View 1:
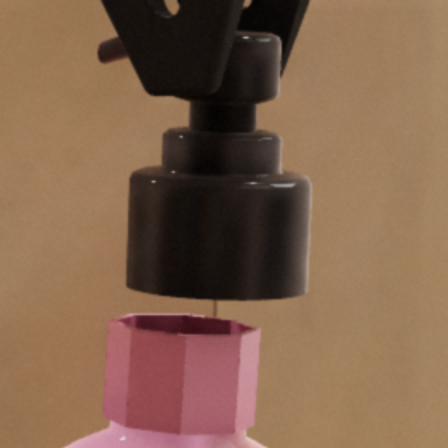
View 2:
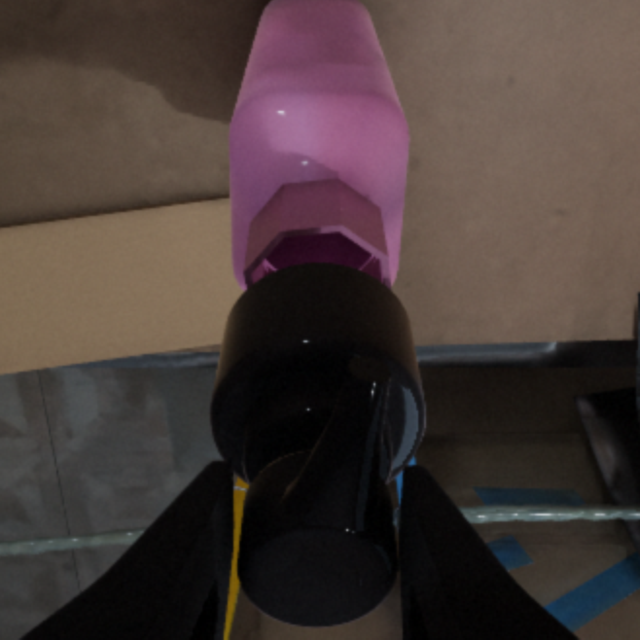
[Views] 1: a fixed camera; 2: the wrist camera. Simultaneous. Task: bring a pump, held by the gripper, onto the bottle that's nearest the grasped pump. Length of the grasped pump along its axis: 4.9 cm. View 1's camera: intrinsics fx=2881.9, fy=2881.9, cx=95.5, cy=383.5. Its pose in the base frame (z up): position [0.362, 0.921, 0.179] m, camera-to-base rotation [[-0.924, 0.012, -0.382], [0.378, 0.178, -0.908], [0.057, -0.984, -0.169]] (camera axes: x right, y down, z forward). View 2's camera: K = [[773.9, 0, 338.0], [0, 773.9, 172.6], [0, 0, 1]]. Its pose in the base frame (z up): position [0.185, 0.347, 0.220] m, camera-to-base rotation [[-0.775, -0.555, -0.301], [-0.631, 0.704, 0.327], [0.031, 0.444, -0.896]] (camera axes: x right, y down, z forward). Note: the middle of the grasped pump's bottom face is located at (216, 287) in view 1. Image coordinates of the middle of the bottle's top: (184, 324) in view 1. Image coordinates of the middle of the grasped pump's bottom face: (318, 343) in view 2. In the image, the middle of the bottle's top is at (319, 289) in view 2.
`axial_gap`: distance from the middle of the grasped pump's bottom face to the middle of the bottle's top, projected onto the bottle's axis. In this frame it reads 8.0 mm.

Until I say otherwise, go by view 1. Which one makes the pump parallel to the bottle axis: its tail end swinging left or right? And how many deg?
1.5 degrees right
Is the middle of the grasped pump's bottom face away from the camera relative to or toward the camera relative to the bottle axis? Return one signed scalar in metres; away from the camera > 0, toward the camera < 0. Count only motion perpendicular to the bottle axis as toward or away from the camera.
-0.0031
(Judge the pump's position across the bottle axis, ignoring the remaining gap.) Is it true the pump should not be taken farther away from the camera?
No
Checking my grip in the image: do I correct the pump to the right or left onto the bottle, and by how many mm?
Left, 5.7 mm
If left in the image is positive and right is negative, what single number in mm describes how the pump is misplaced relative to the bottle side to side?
-5.7 mm
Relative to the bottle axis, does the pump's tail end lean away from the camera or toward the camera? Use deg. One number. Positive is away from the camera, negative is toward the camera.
0.2
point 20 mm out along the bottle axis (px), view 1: (191, 222)
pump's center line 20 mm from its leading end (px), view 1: (220, 185)
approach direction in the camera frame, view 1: [-0.06, 0.98, 0.17]
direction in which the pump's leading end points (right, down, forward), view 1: [-0.03, 0.99, 0.17]
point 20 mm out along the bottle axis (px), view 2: (319, 358)
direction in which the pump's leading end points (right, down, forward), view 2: [-0.02, -0.42, 0.91]
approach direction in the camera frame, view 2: [-0.03, -0.44, 0.90]
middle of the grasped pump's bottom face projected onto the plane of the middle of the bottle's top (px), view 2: (318, 317)
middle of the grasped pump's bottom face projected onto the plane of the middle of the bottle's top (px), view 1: (213, 328)
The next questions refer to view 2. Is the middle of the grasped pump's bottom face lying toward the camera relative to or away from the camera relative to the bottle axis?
away
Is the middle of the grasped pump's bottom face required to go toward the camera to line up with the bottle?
yes
